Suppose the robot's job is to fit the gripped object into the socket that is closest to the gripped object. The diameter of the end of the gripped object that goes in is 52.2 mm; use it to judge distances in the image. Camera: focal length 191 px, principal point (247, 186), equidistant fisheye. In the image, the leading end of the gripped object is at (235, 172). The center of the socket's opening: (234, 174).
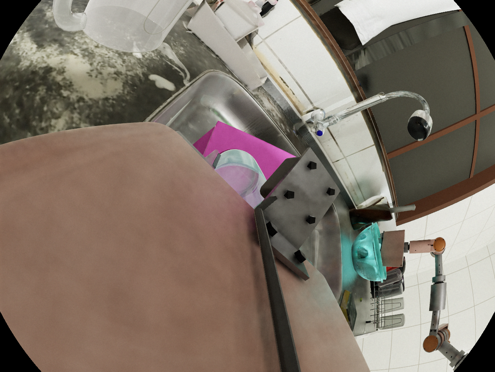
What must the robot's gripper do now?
Swing the gripped object's tail end 12° right and 15° toward the top of the picture, pivoting on its leading end. Shift the gripped object 3.1 mm toward the bottom of the picture. Then guide it straight in.
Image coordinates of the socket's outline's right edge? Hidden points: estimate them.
(258, 174)
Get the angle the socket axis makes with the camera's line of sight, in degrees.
12°
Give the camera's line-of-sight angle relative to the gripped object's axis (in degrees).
18°
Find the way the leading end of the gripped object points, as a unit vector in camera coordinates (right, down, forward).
[-0.05, -0.38, 0.93]
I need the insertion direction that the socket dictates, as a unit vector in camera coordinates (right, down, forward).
[-0.27, -0.11, 0.96]
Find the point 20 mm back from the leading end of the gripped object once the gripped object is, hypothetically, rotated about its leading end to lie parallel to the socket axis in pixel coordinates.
(239, 172)
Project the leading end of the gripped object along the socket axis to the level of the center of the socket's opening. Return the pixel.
(233, 171)
